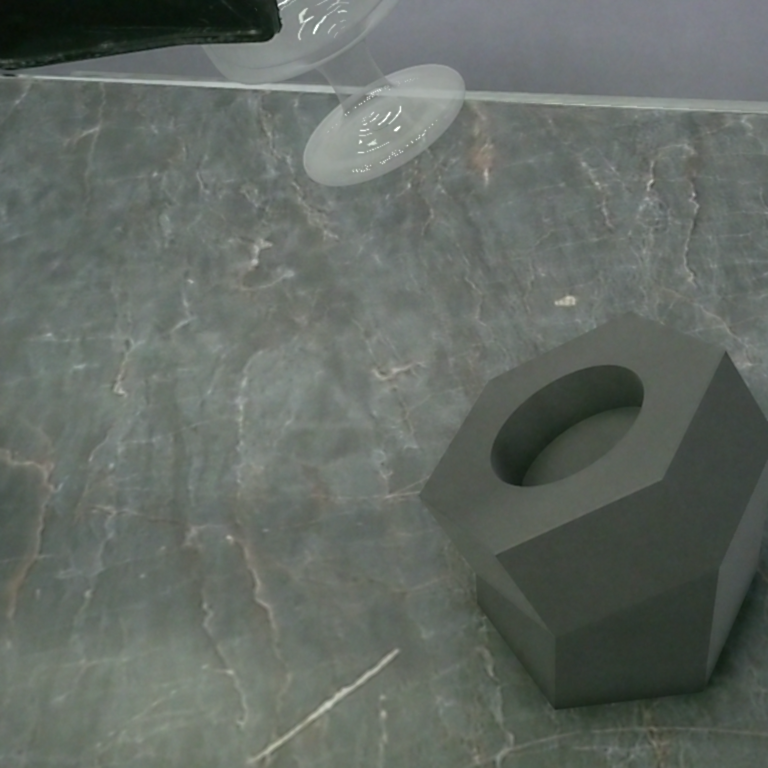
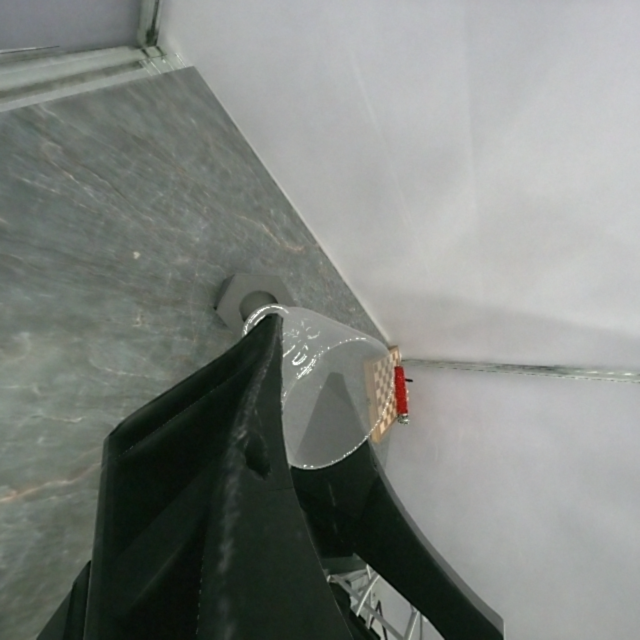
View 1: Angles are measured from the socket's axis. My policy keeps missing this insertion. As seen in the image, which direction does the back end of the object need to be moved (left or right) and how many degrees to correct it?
Left, 2 degrees
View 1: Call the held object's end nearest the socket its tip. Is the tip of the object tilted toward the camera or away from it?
away
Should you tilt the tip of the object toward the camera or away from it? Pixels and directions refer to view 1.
toward
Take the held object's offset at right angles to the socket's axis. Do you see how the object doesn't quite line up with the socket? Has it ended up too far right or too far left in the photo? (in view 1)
It's ended up too far right.
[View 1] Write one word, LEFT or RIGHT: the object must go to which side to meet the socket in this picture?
LEFT
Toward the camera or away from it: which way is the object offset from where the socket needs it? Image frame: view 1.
Away
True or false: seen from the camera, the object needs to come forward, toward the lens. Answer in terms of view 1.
True
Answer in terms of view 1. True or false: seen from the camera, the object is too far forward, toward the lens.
False
